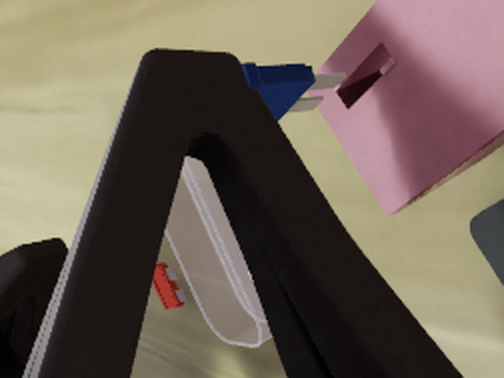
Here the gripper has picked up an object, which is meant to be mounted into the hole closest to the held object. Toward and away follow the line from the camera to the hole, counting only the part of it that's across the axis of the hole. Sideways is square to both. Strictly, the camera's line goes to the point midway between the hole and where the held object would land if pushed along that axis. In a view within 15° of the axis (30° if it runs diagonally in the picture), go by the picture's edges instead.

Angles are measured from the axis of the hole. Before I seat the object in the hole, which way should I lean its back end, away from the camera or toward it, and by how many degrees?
Toward the camera, by 4 degrees.

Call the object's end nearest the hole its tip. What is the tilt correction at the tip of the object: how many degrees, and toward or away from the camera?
4° away from the camera

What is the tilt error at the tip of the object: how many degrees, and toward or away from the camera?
4° toward the camera

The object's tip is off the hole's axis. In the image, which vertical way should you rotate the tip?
Up

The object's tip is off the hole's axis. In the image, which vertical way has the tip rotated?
Down
